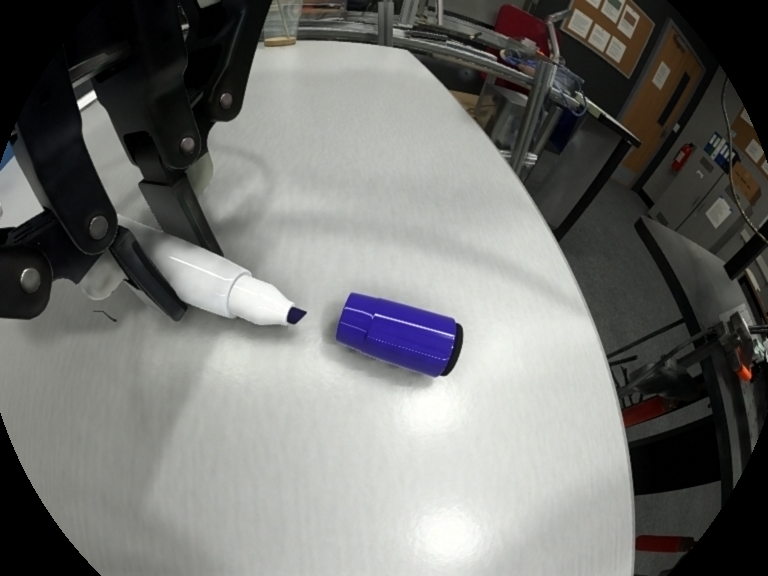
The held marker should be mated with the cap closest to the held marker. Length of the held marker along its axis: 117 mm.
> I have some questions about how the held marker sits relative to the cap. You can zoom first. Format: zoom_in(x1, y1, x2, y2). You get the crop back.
zoom_in(190, 250, 400, 460)
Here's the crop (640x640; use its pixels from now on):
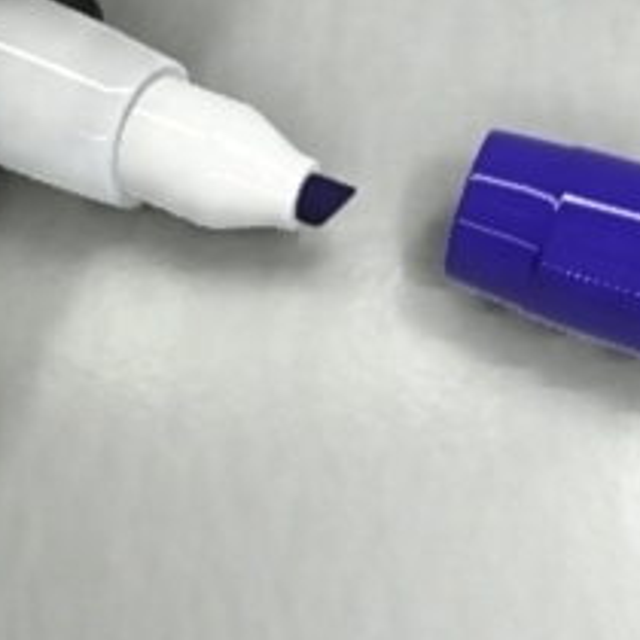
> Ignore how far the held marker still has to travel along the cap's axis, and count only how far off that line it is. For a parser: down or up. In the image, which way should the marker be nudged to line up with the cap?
up
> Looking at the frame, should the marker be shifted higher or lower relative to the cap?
Higher
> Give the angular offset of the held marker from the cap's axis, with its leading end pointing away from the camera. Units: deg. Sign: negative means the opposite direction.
0
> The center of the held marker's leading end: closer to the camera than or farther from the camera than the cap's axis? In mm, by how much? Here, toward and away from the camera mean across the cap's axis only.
Hard to tell from this view: probably between 8.0 mm closer and 4.0 mm farther. A closer look or another angle would help.
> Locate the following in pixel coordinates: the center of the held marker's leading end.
(353, 204)
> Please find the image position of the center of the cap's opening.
(468, 202)
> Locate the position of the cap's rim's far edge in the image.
(474, 206)
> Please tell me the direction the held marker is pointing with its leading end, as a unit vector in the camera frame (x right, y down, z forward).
[0.95, 0.32, 0.00]
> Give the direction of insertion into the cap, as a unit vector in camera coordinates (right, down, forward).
[0.95, 0.31, 0.00]
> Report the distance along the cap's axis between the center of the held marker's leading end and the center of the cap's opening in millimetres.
9.7 mm
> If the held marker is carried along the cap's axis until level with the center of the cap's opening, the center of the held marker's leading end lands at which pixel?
(453, 238)
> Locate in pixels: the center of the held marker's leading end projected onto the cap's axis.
(371, 169)
